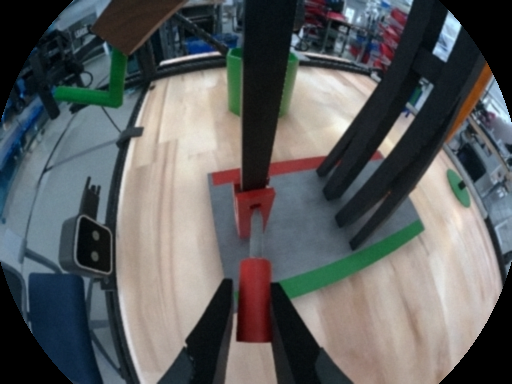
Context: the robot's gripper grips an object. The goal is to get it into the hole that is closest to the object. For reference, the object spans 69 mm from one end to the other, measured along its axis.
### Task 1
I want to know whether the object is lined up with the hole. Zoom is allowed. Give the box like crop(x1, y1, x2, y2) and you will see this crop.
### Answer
crop(210, 160, 310, 260)
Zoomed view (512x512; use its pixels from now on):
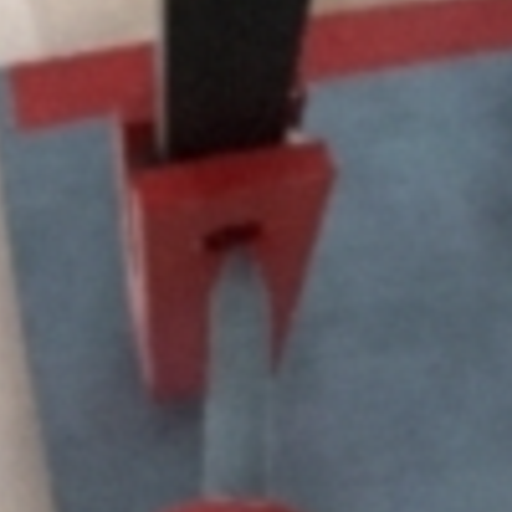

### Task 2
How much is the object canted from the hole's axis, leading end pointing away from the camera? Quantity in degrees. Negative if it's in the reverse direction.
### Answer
16

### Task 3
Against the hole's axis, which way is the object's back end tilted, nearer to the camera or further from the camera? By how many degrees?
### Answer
Nearer, 16 degrees

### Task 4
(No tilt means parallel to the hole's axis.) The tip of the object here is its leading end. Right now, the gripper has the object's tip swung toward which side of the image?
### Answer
Right

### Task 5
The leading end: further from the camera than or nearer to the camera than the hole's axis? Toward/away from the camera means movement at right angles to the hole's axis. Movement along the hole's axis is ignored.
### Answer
Nearer

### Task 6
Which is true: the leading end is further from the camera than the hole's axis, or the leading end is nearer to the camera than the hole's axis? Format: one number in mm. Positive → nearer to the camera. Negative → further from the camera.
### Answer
5.4

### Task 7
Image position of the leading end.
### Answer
(241, 252)

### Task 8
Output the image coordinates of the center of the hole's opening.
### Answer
(234, 242)

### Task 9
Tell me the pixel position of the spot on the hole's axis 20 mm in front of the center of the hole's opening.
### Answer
(279, 401)

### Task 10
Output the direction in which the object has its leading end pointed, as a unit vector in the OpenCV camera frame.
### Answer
[0.02, -0.70, 0.71]

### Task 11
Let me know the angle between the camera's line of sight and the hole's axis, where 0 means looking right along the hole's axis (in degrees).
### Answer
65 degrees

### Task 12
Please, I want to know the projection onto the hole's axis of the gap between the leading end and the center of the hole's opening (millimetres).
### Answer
3.9 mm

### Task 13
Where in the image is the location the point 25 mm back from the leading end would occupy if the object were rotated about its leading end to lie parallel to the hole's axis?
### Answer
(303, 467)

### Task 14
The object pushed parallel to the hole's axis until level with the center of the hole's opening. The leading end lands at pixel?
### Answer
(232, 221)
